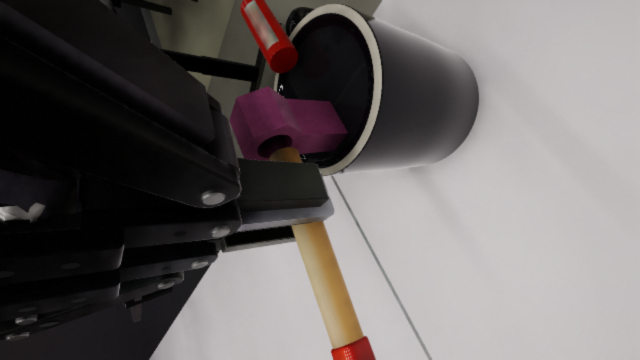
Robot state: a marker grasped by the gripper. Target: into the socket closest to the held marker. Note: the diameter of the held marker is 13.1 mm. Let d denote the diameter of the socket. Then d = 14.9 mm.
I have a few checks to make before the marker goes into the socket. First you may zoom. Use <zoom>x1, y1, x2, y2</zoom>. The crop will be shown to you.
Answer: <zoom>210, 90, 360, 240</zoom>
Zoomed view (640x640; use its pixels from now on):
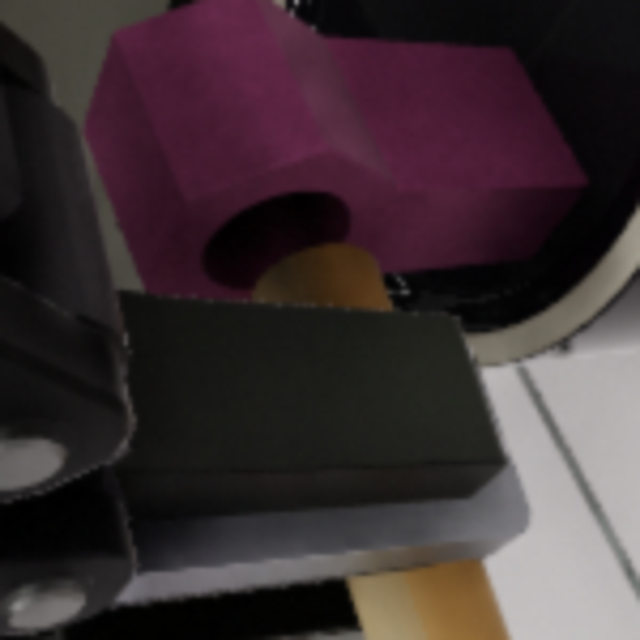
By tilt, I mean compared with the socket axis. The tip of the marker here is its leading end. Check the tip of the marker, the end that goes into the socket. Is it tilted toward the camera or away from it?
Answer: Away from it
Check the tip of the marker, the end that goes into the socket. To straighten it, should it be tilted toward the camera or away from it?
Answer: Toward the camera
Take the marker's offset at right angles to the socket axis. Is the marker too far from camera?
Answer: Yes
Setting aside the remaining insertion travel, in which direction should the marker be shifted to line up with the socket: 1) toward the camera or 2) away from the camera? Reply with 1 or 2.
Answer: 1
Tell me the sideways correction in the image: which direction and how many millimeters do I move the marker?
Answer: Left, 1.6 mm
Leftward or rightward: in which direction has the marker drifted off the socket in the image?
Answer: Rightward
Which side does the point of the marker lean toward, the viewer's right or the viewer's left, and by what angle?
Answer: The viewer's right, 5°
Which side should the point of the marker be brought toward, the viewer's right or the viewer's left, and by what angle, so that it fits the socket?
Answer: The viewer's left, 5°
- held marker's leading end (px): [315, 284]
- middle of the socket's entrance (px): [278, 242]
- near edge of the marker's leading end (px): [301, 250]
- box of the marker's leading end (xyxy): [252, 244, 377, 321]
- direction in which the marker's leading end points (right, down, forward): [-0.33, -0.84, 0.42]
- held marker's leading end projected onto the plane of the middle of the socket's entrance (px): [311, 276]
